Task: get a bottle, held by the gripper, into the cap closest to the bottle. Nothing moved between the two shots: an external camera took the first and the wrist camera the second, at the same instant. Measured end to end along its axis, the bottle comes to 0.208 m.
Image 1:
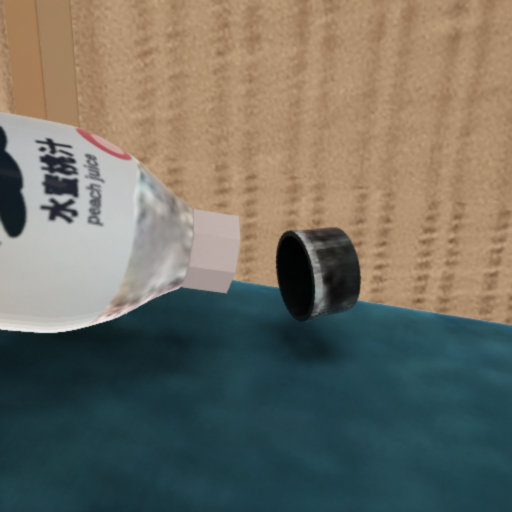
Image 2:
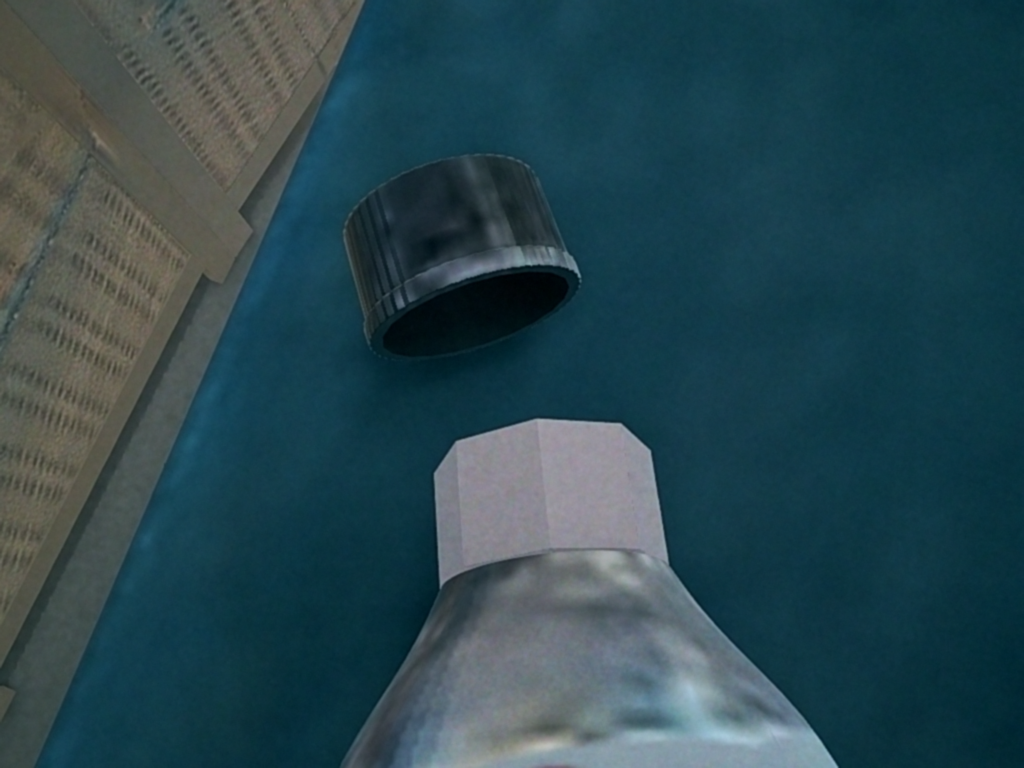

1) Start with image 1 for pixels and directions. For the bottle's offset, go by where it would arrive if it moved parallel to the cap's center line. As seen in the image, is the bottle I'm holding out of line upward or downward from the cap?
upward
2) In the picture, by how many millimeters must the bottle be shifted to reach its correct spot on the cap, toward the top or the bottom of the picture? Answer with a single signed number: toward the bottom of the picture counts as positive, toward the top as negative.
+11.3 mm
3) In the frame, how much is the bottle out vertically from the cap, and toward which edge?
11.3 mm, toward the top edge
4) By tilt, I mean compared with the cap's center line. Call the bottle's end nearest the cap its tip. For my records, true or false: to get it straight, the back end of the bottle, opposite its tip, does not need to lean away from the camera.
True
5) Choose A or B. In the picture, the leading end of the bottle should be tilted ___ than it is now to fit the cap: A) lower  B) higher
B
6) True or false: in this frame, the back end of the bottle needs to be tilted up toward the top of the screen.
False
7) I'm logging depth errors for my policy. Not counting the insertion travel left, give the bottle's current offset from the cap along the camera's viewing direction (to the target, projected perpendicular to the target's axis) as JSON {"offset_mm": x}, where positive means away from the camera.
{"offset_mm": -8.5}
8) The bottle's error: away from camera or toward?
Toward the camera.
